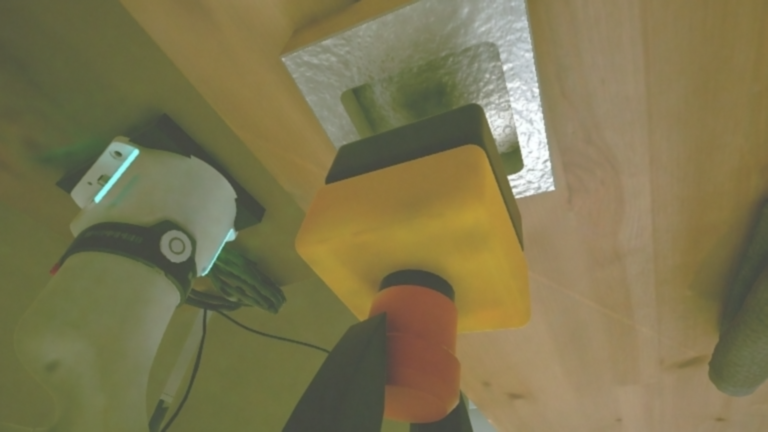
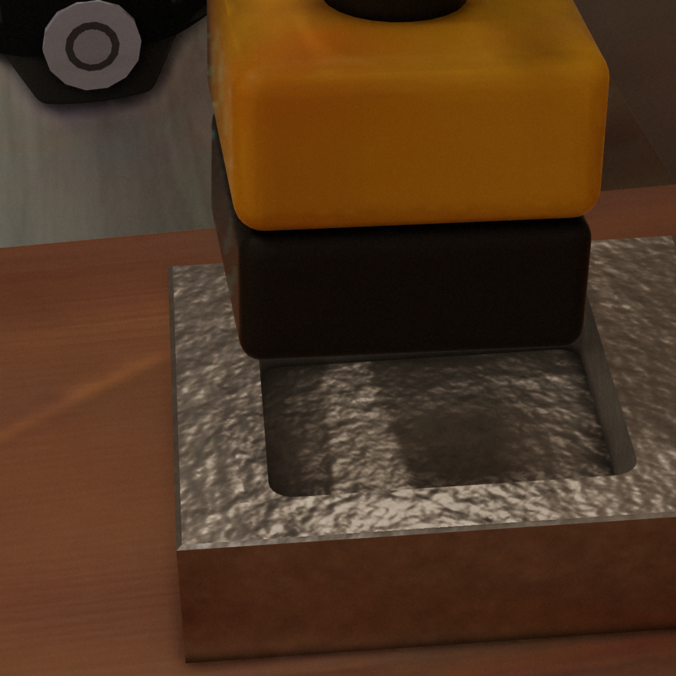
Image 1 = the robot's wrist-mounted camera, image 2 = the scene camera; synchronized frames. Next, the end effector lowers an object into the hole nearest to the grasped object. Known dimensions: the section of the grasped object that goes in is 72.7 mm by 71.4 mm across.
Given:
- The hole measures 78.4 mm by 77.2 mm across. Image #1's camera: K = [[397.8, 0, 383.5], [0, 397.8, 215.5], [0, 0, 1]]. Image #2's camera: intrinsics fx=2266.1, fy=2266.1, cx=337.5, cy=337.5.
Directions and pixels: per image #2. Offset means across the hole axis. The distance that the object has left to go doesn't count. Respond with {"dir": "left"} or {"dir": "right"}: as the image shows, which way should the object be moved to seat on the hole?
{"dir": "right"}
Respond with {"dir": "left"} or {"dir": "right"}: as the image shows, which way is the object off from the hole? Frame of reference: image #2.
{"dir": "left"}
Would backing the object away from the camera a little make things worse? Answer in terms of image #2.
Yes
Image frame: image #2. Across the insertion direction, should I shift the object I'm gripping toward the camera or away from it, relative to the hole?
I should shift it toward the camera.
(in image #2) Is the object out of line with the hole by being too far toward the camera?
No
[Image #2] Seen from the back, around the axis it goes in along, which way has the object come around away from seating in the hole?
Counterclockwise
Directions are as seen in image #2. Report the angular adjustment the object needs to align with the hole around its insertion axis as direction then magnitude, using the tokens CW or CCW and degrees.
CW 4
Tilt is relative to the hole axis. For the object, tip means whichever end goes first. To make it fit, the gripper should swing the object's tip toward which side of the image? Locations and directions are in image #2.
Right
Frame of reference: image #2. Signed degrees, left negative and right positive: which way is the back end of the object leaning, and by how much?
+3°
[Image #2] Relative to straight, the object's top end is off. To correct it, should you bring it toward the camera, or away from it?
toward
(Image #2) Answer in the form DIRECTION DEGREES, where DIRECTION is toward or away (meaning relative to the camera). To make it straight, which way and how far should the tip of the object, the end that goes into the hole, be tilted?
away 5
